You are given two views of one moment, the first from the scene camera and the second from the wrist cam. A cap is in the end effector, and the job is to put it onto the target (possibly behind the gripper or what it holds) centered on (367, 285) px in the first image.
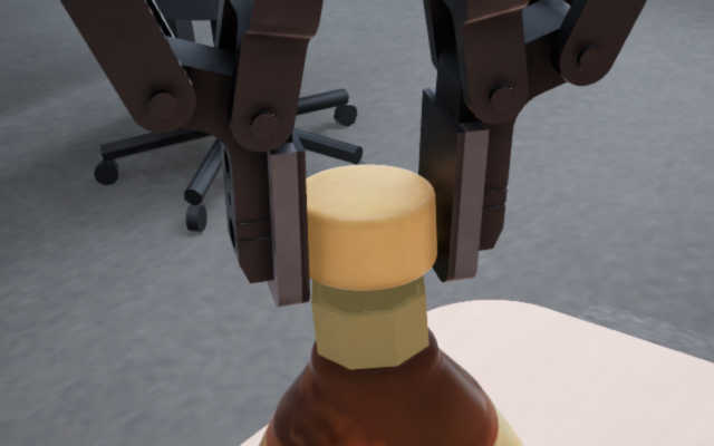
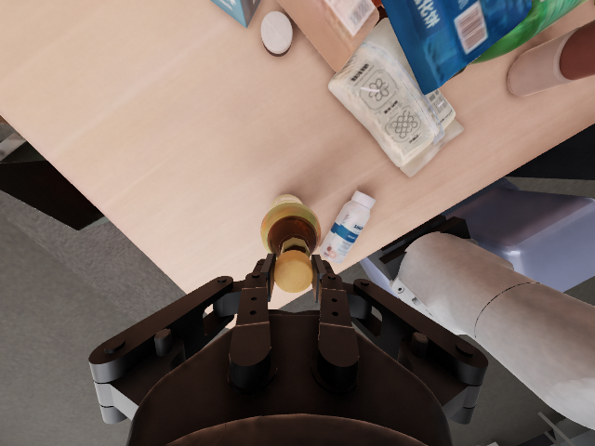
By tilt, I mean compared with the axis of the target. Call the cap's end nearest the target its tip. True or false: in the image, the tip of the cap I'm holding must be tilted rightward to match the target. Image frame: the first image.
True

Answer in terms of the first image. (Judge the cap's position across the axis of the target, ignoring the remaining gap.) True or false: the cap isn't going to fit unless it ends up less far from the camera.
True

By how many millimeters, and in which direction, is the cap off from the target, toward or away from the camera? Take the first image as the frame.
7.8 mm away from the camera

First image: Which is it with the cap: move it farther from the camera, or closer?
Move it closer to the camera, 7.8 mm.
